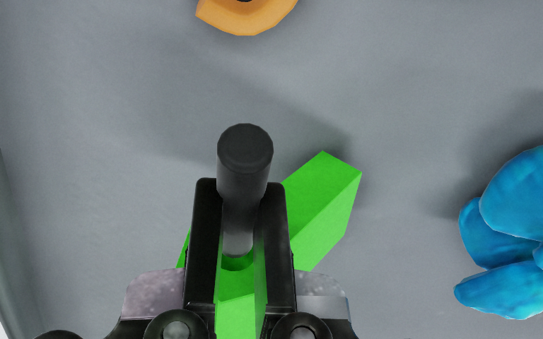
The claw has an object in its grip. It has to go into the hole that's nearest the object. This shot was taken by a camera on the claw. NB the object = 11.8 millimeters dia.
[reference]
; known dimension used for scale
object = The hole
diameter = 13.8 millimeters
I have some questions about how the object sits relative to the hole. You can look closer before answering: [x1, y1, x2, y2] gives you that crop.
[180, 60, 420, 300]
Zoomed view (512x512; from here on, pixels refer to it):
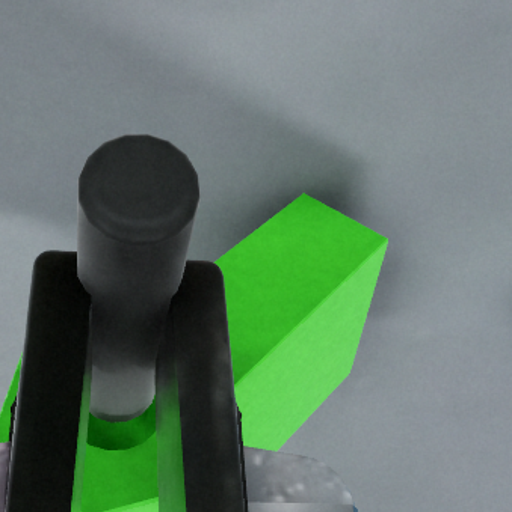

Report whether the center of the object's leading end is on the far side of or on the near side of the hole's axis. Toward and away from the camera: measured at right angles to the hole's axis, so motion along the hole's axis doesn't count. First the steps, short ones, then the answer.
Leading end at x=116, y=387, hole at x=113, y=413
Gap along the axis ≈ 3.3 mm
Pushed straight in, it lands at x=114, y=401
Its miss has a component of 11.4 px to the far side
Scale that way ≈ 5.09 px/mm
Offset = 11.4 / 5.09 = 2.2 mm
=> Far side

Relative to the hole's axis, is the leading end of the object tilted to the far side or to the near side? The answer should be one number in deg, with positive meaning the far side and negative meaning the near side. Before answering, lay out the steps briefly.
If it were straight, the object would be seen about 41° from end-on
It's seen about 17° from end-on
Its tail end leans 41 - 17 = 24° to the near side, so its leading end points to the far side
=> 24

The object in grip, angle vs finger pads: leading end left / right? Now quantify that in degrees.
0°
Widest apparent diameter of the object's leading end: 78 px
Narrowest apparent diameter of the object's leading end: 74 px
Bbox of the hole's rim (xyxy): [67, 378, 160, 450]
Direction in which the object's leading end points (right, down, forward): [-0.10, 0.41, 0.90]
